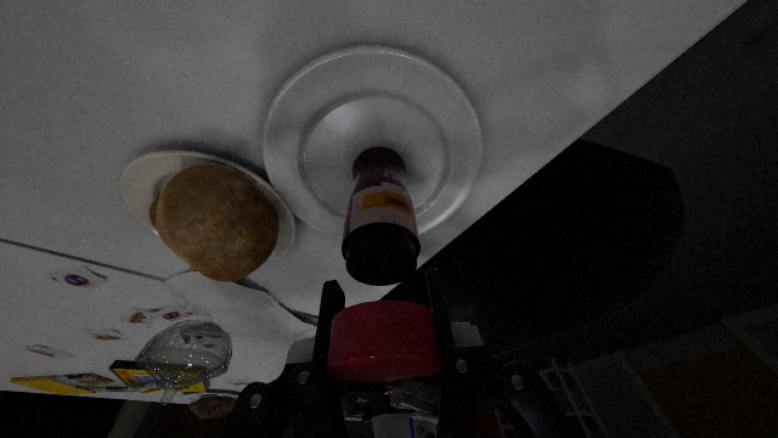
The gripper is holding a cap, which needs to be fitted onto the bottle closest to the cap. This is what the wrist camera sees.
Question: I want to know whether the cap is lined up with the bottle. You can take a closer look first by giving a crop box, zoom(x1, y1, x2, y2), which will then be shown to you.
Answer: zoom(270, 130, 520, 380)
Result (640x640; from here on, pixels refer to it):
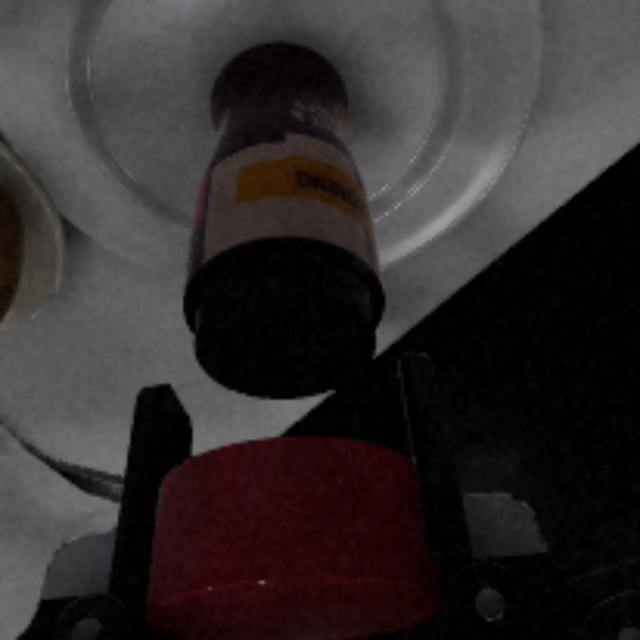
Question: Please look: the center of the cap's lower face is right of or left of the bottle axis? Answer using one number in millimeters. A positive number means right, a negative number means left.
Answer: 0.5
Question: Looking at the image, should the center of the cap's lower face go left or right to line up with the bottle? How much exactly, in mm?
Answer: left, 0.5 mm
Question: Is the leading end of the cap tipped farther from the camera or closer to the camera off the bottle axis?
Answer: closer
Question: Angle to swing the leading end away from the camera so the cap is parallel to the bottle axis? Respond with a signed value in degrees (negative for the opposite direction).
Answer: 5
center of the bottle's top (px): (285, 349)
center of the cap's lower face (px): (291, 490)
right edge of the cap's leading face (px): (420, 484)
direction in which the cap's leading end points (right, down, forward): [-0.05, -0.74, 0.67]
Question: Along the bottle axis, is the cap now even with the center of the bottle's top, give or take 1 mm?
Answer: no
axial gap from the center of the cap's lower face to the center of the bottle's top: 33.0 mm
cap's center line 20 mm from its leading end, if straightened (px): (294, 608)
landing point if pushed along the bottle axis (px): (287, 348)
